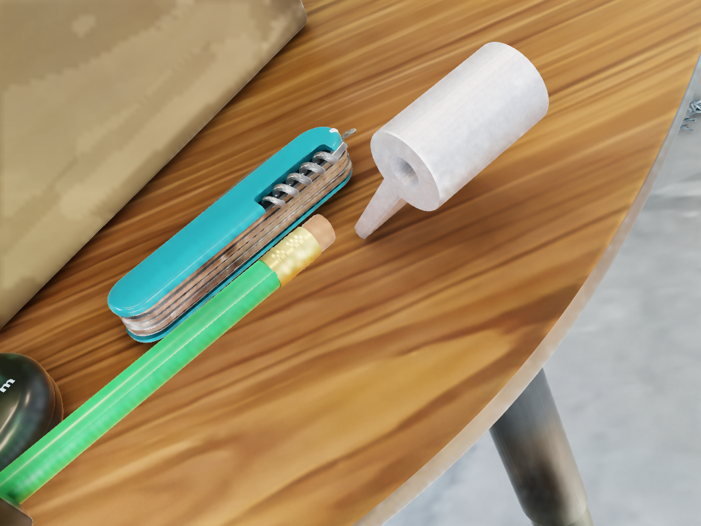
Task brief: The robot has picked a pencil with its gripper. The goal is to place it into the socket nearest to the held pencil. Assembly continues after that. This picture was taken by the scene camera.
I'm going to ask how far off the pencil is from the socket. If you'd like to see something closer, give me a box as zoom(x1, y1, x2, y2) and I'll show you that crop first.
zoom(190, 90, 470, 370)
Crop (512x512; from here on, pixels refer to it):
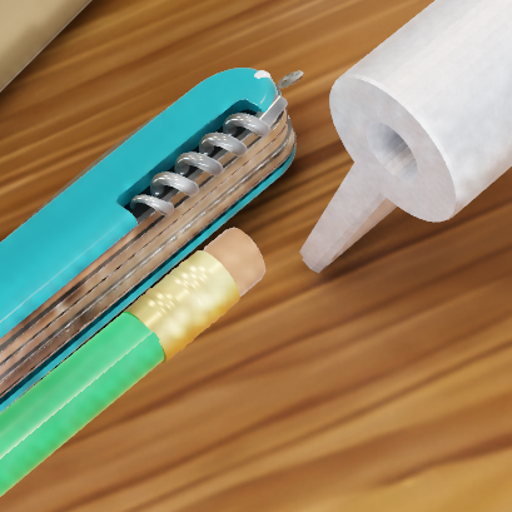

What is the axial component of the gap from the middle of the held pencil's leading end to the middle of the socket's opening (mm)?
27 mm

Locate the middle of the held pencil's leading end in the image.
(251, 248)

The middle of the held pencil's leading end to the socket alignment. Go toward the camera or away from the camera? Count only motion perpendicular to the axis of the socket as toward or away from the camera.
away

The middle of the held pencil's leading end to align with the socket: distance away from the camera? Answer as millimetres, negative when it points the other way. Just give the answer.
+3

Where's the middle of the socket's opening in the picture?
(391, 151)

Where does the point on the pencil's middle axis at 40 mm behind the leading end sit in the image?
(22, 438)

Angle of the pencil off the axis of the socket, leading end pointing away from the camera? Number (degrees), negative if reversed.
-1.0

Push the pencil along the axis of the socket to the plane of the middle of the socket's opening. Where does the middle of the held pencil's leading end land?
(389, 133)

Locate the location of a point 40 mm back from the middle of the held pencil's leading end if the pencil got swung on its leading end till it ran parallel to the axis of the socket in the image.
(22, 437)
